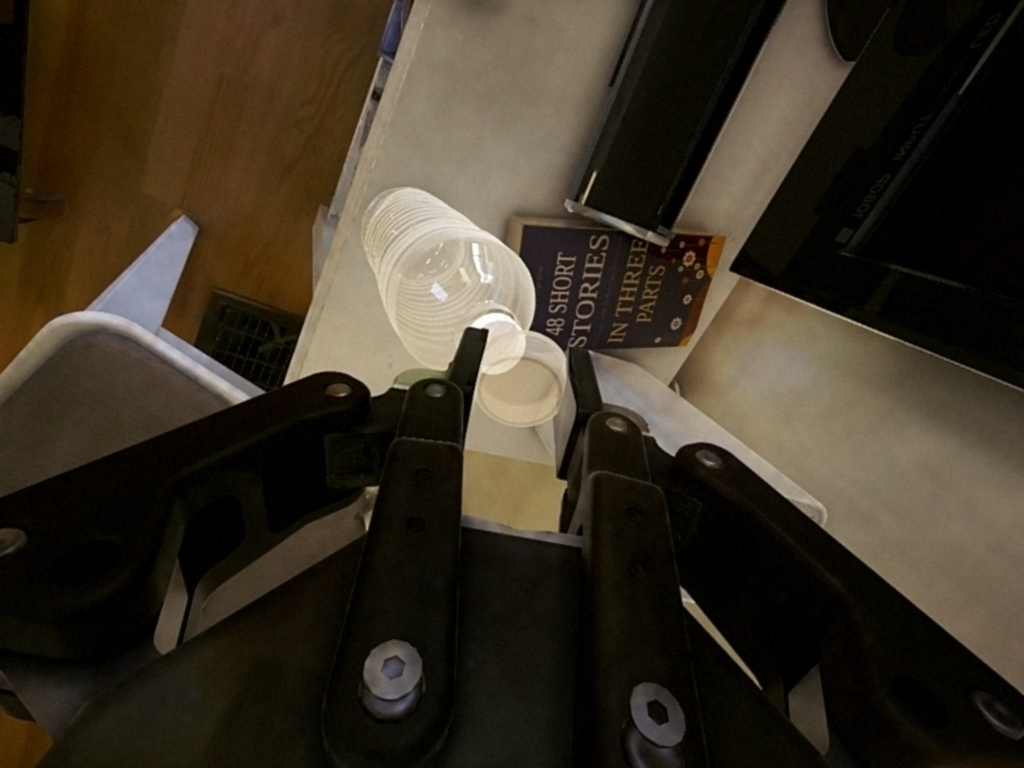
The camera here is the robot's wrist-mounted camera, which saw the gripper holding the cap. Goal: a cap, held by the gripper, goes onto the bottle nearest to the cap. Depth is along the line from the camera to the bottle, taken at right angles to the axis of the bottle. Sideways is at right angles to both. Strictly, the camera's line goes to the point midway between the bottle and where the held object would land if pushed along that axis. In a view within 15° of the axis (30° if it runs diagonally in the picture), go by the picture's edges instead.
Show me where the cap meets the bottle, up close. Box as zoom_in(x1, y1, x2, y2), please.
zoom_in(410, 240, 620, 450)
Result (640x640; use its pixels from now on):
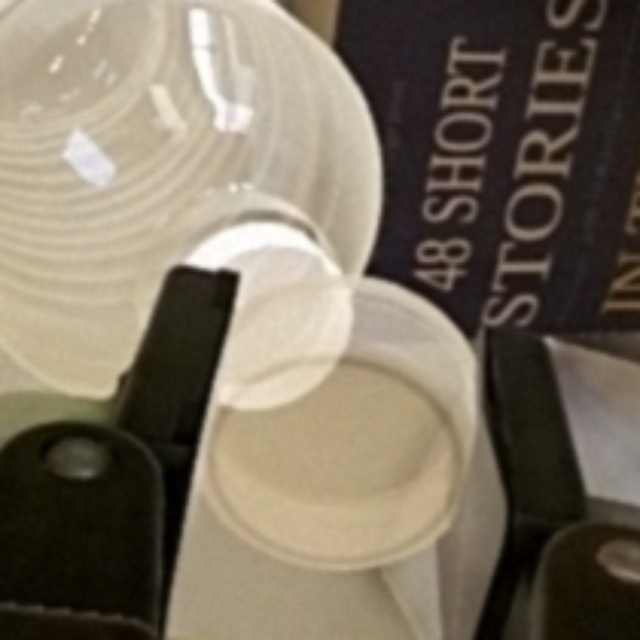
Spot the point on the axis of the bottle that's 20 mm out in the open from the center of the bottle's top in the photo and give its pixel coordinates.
(330, 409)
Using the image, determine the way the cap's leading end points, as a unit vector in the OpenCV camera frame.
[0.07, -0.58, 0.81]
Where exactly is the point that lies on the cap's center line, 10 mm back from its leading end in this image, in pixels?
(335, 457)
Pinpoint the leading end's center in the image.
(340, 397)
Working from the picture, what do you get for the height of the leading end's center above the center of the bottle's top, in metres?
0.0282 m
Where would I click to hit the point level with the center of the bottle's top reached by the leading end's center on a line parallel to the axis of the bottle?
(249, 283)
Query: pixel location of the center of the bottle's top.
(268, 329)
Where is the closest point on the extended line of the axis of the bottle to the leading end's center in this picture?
(359, 447)
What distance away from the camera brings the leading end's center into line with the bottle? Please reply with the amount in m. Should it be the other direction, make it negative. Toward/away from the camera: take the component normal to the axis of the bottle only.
0.0065
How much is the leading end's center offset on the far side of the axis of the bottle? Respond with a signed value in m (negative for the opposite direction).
-0.0065
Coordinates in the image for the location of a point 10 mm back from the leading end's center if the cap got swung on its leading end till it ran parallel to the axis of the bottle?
(380, 447)
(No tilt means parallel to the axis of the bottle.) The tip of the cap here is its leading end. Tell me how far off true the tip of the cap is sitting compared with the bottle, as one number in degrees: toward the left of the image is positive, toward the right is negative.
-23°
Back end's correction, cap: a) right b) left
a
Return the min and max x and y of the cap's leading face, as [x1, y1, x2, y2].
[200, 273, 481, 508]
